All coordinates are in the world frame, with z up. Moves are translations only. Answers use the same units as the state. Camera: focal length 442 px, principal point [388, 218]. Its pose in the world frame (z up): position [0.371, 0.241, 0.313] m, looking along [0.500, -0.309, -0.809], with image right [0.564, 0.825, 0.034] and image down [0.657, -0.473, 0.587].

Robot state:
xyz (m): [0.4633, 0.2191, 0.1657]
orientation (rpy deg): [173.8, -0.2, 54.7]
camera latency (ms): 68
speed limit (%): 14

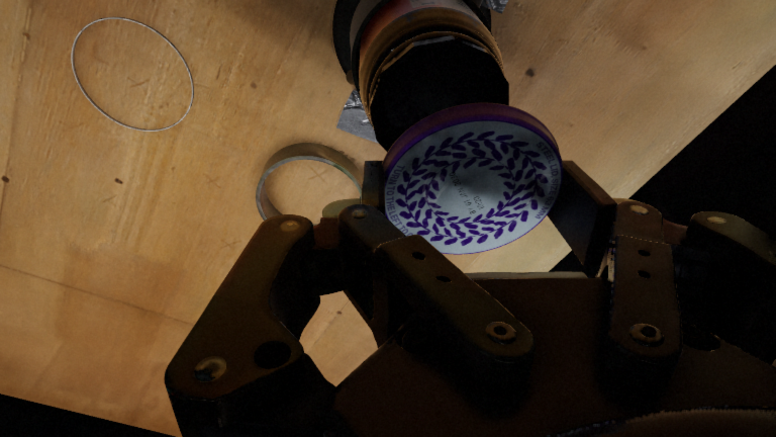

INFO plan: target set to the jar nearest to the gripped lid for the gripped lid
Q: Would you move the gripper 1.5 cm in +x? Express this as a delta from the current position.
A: [0.0150, 0.0000, 0.0000]
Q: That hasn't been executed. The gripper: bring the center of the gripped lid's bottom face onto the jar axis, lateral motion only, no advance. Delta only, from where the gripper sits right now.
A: [-0.0119, 0.0012, 0.0000]
